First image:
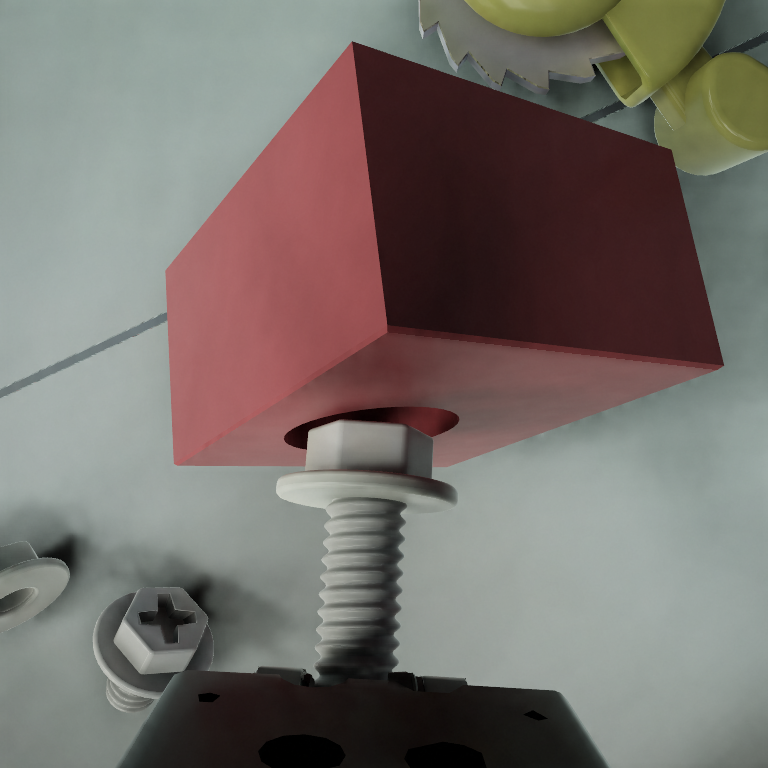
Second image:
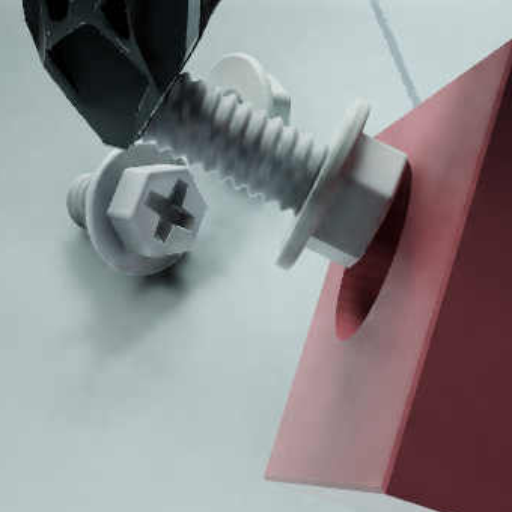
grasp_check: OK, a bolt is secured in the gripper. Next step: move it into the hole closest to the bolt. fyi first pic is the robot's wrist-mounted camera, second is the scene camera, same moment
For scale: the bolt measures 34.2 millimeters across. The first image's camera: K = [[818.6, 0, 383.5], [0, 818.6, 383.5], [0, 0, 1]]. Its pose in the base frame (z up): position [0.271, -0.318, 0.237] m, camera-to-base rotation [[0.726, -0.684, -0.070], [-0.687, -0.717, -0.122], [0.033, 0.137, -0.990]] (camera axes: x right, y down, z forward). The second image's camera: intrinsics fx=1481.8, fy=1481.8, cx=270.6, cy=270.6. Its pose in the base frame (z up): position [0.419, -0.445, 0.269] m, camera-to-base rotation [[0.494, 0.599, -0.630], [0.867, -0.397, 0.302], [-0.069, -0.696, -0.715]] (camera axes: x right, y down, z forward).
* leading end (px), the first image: (371, 431)
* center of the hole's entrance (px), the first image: (372, 430)
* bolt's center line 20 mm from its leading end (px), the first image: (364, 536)
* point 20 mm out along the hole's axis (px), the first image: (383, 529)
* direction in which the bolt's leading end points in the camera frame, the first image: [0.06, -0.96, 0.27]
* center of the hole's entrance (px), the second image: (372, 249)
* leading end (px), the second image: (381, 214)
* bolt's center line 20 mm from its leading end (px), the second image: (282, 165)
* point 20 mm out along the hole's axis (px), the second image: (272, 214)
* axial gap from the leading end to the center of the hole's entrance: 2.1 mm
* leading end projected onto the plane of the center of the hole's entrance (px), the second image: (391, 218)
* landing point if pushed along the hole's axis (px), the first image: (370, 420)
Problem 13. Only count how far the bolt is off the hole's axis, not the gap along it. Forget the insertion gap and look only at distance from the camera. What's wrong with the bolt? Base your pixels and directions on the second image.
Too close to the camera.
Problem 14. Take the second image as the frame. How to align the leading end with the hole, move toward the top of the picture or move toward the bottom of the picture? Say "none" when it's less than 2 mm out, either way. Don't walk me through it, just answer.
down
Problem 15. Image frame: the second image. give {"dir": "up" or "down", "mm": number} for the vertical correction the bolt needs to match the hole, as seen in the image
{"dir": "down", "mm": 6.7}
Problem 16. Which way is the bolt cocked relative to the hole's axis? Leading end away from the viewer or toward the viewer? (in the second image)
toward
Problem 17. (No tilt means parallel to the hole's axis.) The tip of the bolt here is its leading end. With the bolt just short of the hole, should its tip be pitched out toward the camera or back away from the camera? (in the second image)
Back away from the camera
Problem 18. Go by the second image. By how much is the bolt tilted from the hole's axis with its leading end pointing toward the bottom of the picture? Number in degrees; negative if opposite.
+7
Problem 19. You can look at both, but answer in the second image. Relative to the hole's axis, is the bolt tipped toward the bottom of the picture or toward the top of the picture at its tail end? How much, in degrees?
7° up
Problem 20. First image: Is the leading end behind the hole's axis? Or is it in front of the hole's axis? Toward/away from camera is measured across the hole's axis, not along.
in front
